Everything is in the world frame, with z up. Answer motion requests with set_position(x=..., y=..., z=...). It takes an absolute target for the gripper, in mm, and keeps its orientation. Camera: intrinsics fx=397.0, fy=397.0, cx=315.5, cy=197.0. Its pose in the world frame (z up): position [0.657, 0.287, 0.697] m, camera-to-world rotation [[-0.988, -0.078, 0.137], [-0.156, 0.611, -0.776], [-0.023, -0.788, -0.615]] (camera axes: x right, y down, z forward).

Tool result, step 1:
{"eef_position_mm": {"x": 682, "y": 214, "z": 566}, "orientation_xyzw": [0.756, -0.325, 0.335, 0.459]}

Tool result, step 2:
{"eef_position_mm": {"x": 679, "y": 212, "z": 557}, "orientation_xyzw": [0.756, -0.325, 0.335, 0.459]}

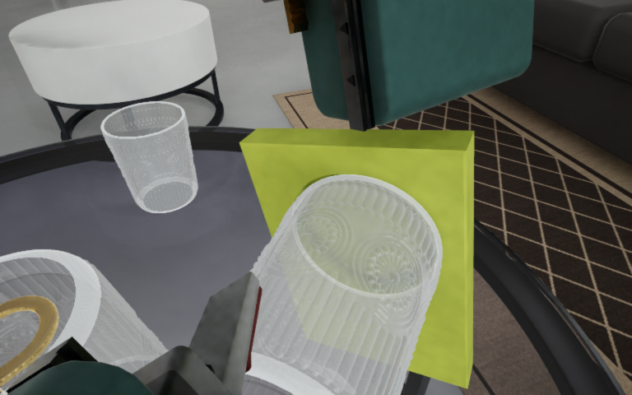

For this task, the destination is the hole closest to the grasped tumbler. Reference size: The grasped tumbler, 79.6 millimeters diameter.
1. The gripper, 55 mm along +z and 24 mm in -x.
set_position(x=655, y=212, z=612)
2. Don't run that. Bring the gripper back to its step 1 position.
set_position(x=682, y=214, z=566)
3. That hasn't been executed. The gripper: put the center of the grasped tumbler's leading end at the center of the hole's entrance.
set_position(x=682, y=202, z=549)
